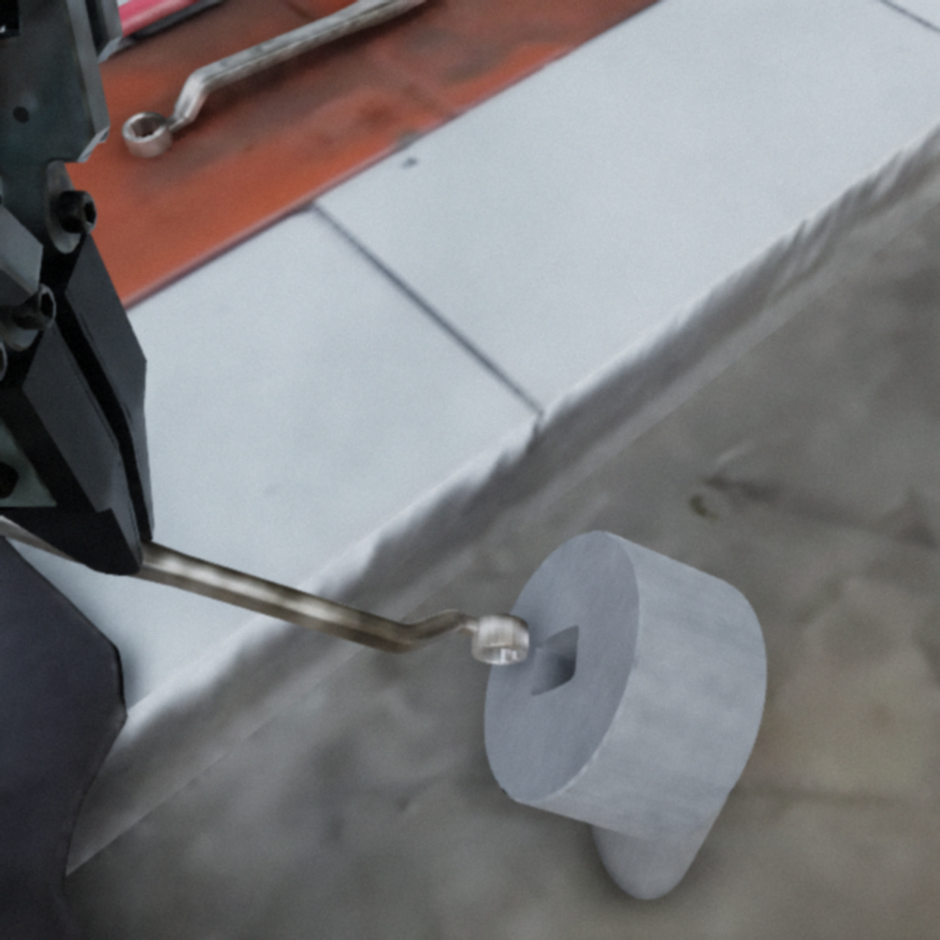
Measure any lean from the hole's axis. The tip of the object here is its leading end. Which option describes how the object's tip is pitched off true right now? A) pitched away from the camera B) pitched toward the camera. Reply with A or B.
B
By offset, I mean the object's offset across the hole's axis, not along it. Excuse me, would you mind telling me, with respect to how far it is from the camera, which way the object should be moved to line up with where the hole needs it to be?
Nearer the camera
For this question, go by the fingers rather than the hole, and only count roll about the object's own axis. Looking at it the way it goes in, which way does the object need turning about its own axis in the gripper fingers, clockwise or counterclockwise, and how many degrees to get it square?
6° counterclockwise
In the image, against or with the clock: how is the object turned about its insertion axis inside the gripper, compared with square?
with the clock
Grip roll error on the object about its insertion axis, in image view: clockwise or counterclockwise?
clockwise
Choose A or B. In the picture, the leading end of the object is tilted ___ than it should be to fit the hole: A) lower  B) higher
B
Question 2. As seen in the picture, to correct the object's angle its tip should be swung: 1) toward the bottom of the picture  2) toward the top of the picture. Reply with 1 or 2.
1
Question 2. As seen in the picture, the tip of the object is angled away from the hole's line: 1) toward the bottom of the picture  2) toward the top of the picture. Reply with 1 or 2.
2
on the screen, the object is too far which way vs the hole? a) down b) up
b
